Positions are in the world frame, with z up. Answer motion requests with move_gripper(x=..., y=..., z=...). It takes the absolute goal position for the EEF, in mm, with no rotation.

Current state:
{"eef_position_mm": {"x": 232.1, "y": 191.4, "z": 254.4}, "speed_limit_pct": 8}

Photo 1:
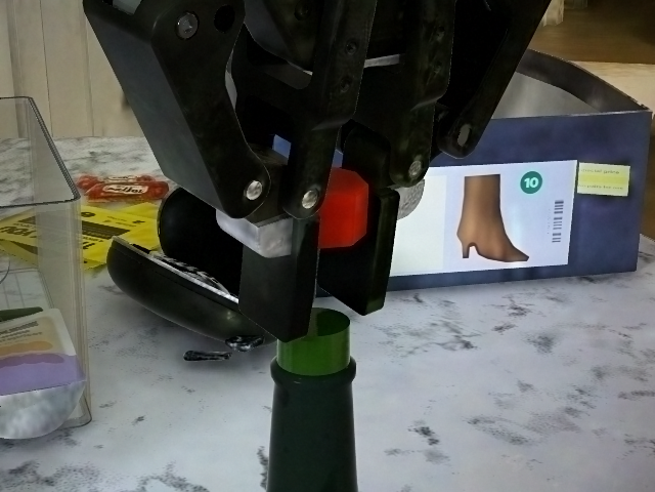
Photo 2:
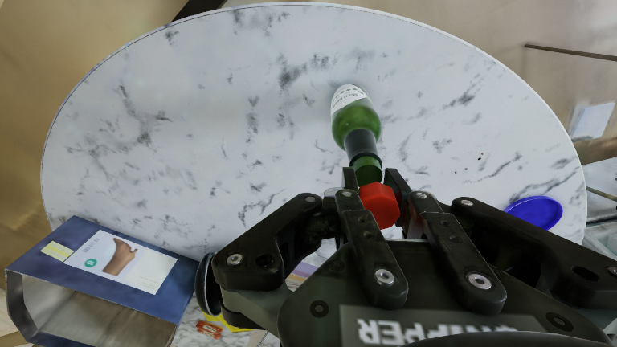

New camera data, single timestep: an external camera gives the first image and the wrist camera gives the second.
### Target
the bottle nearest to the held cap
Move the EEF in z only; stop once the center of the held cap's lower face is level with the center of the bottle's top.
move_gripper(x=232.1, y=191.4, z=227.4)

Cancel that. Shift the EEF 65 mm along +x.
move_gripper(x=297.1, y=191.4, z=254.4)
